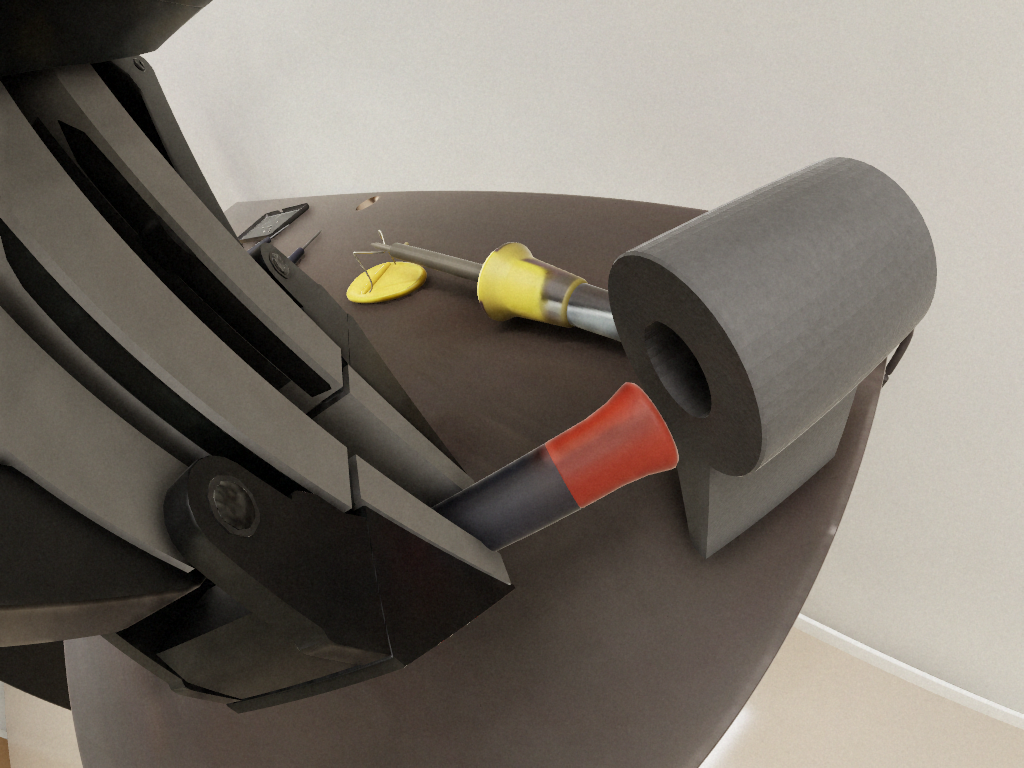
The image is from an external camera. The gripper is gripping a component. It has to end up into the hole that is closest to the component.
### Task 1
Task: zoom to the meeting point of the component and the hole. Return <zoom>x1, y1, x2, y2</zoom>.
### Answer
<zoom>340, 210, 810, 680</zoom>
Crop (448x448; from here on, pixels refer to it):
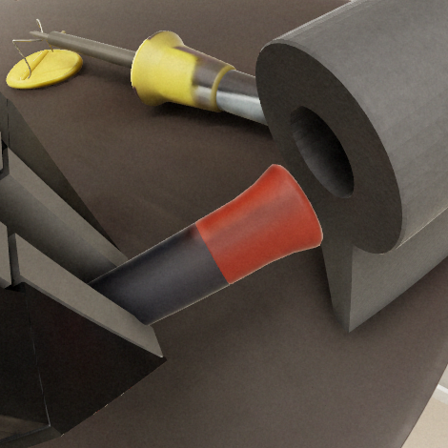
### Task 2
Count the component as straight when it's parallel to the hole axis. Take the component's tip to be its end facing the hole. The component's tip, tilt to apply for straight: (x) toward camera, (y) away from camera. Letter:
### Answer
y
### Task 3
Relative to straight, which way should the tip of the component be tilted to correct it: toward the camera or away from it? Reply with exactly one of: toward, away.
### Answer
away
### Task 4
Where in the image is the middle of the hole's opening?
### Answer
(320, 153)
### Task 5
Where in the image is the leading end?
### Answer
(299, 202)
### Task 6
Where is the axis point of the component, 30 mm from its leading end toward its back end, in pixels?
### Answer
(149, 287)
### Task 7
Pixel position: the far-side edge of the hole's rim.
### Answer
(306, 164)
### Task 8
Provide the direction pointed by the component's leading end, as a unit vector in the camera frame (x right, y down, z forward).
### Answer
[0.87, -0.49, -0.04]
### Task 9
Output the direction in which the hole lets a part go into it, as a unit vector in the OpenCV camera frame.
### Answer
[0.87, -0.49, 0.05]
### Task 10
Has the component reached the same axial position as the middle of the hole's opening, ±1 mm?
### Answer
No
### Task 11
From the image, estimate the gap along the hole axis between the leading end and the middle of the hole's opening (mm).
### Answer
7.8 mm
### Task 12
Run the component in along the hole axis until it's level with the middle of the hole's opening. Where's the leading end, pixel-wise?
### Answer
(334, 180)
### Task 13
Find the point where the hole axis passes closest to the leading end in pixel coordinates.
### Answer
(284, 175)
